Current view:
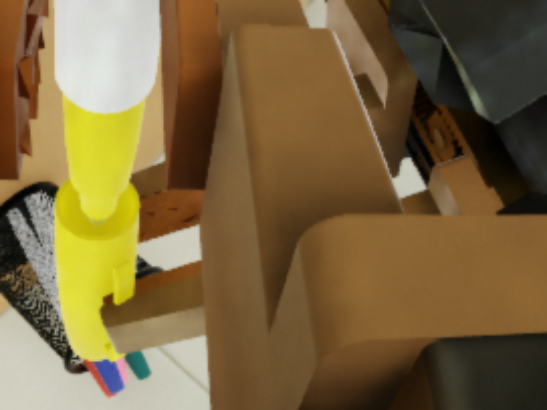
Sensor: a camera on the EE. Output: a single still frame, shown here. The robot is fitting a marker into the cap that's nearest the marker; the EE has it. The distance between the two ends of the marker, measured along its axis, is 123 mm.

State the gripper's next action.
Shift the marker 0.004 m away from the camera. Then guide it straight in.
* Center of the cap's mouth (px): (97, 204)
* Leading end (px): (97, 224)
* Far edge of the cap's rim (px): (97, 173)
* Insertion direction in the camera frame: [-0.06, 0.65, 0.76]
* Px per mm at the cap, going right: 6.5
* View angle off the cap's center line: 32°
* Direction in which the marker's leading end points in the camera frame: [-0.08, 0.63, 0.78]
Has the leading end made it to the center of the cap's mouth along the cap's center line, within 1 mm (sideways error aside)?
Yes
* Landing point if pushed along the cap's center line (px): (97, 224)
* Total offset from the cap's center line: 0.004 m
